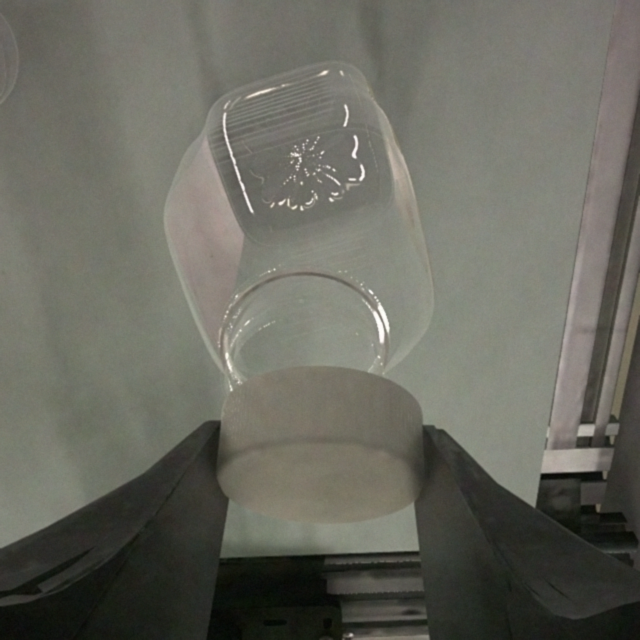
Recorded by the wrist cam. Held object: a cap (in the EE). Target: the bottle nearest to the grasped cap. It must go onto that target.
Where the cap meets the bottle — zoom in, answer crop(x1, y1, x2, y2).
crop(190, 240, 530, 580)
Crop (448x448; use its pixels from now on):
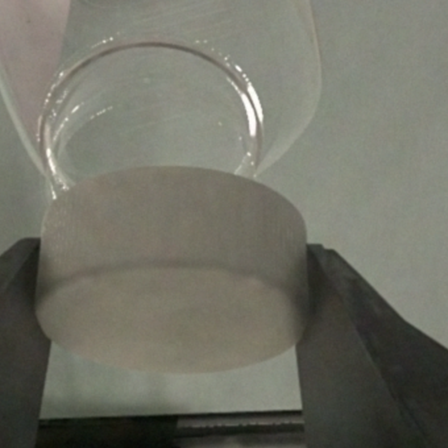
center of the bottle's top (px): (151, 188)
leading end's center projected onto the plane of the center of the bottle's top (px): (172, 189)
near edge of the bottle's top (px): (148, 93)
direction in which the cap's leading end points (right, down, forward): [0.03, -0.81, 0.59]
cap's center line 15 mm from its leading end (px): (171, 322)
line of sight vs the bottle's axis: 33 deg
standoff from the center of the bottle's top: 13.7 mm
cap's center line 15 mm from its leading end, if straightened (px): (177, 295)
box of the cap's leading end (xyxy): [42, 165, 306, 291]
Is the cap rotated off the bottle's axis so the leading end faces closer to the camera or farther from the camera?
closer
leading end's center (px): (174, 235)
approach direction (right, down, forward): [-0.02, -0.46, 0.89]
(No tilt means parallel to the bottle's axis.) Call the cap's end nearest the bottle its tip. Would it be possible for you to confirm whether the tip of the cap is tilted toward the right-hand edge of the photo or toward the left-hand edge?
It is tilted toward the right-hand edge.
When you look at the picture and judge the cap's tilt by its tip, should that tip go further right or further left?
The tip should go further left.
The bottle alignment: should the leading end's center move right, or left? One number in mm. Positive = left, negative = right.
+3.7
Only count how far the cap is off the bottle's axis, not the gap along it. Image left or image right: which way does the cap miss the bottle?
Image right
